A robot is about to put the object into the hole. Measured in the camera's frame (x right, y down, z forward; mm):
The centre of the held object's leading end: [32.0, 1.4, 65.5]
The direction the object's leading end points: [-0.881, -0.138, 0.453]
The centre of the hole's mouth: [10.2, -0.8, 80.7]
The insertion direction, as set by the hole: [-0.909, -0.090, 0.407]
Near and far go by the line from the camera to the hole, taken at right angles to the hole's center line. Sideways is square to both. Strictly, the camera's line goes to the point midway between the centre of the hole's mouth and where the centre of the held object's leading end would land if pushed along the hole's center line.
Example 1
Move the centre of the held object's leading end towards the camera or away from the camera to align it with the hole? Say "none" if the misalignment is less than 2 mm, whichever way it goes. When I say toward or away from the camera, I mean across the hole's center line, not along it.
away

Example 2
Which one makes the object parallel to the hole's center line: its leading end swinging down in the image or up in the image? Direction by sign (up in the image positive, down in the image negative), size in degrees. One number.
-2.8

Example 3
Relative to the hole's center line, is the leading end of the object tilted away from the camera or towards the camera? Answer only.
away
